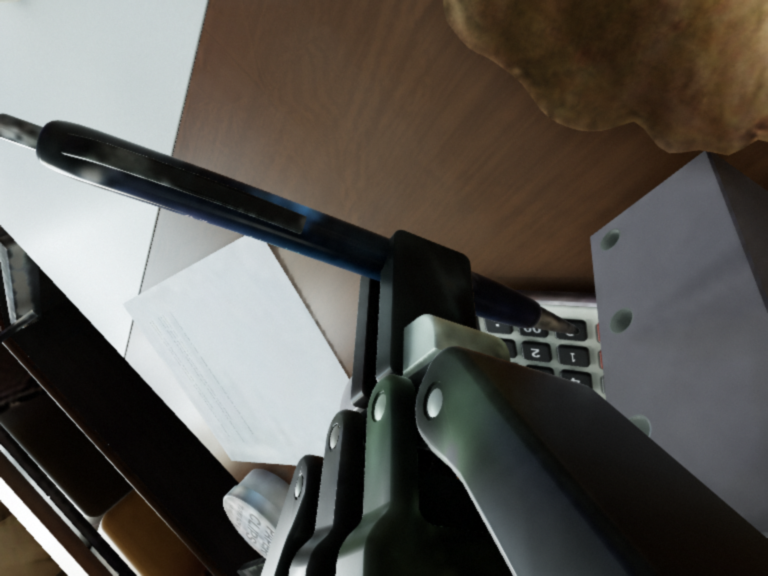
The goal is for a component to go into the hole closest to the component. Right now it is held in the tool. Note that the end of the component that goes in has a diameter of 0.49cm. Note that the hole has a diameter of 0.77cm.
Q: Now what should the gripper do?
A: Tilt the component's back end 6 deg up in the image and 9 deg farther from the camera, pivoting on its leading end. Move the component 9 mm up in the image. Then push it straight in.
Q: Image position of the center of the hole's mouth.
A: [621, 320]
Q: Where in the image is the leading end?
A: [578, 331]
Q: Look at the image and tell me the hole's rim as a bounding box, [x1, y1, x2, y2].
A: [610, 308, 632, 332]
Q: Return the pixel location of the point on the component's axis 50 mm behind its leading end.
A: [431, 278]
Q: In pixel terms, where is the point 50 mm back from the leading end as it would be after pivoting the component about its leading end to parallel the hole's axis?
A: [432, 252]
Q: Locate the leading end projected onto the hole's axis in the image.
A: [595, 306]
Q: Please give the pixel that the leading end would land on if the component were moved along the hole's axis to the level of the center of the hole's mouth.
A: [603, 345]
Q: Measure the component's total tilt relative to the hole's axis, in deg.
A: 11 deg
